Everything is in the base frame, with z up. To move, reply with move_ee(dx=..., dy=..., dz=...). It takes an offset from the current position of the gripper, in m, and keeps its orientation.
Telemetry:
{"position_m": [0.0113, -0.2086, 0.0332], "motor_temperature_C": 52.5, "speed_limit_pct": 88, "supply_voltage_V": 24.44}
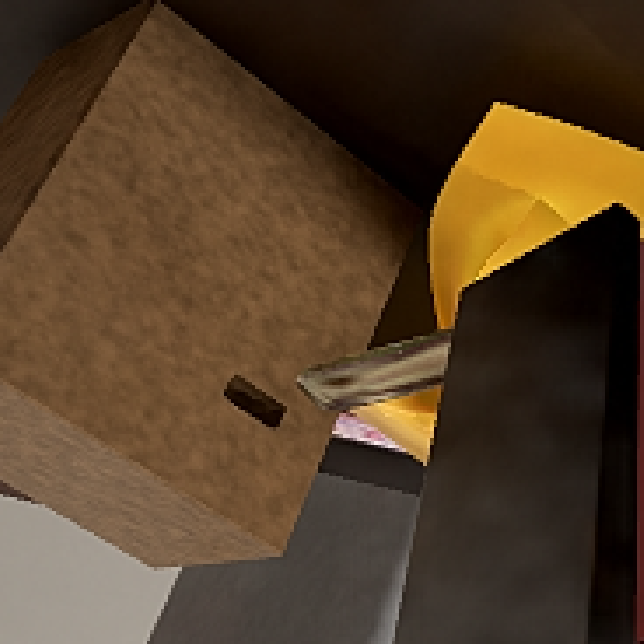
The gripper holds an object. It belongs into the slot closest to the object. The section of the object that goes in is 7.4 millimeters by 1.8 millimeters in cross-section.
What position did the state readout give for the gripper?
[0.0113, -0.2086, 0.0332]
